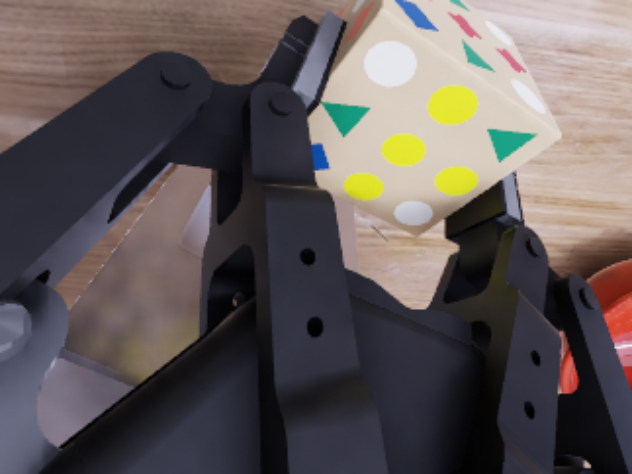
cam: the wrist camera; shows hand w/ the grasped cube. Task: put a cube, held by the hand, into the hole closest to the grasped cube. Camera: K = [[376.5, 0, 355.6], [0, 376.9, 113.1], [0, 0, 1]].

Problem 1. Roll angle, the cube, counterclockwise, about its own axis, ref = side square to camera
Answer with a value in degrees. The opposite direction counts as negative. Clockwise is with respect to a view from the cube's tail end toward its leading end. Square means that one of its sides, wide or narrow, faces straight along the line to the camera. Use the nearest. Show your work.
Across its leading end, its midline runs from [287, 103] to [414, 176]
Square to the camera, that would run from [299, 89] to [410, 195]
So it's rolled about 23° counterclockwise
Answer: 23
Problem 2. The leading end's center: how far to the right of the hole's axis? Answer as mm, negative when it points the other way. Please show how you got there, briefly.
Leading end at [354, 141], hole at [274, 227]
Gap along the axis ≈ 48.4 mm
Pushed straight in, it lands at [276, 227]
Its miss has a component of 1.2 px right
Scale that way ≈ 2.52 px/mm
Offset = 1.2 / 2.52 = 0.5 mm
Answer: 0.5
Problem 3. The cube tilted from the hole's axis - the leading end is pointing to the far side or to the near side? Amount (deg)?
Far side, 18 degrees
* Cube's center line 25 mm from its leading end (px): [396, 97]
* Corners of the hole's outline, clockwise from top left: [228, 149], [334, 217], [335, 329], [176, 243]
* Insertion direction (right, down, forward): [-0.64, 0.72, 0.25]
